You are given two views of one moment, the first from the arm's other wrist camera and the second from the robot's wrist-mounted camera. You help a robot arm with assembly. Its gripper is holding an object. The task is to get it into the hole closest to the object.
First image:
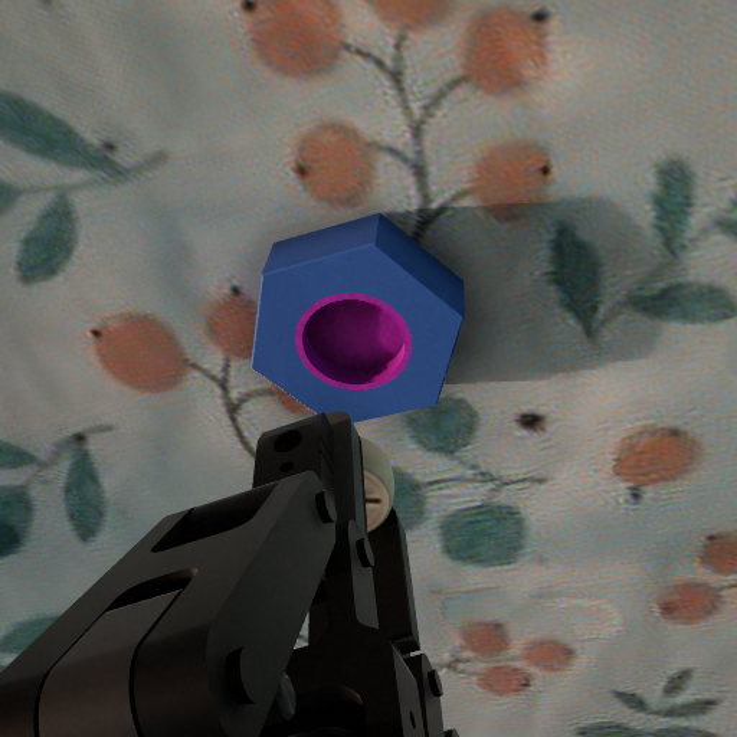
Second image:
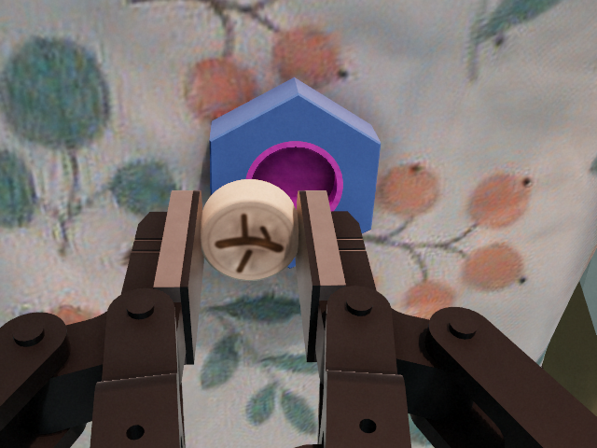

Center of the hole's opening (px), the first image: (353, 343)
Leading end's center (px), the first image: (339, 471)
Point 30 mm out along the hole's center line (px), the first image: (340, 419)
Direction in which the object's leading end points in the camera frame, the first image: [0.01, -0.58, 0.82]
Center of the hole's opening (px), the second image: (294, 187)
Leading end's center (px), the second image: (249, 220)
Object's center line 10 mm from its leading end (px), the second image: (249, 242)
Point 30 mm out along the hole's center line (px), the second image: (302, 235)
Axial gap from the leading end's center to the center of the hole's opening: 31.5 mm
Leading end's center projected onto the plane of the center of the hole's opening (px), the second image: (248, 171)
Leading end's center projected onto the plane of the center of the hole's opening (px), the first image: (353, 389)

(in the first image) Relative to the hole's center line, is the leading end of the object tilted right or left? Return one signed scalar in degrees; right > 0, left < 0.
-4

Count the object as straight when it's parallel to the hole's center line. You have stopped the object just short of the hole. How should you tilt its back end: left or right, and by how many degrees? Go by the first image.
Left, 4°

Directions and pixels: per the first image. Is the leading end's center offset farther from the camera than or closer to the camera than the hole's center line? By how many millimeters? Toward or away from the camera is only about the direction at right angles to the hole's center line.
14.6 mm farther
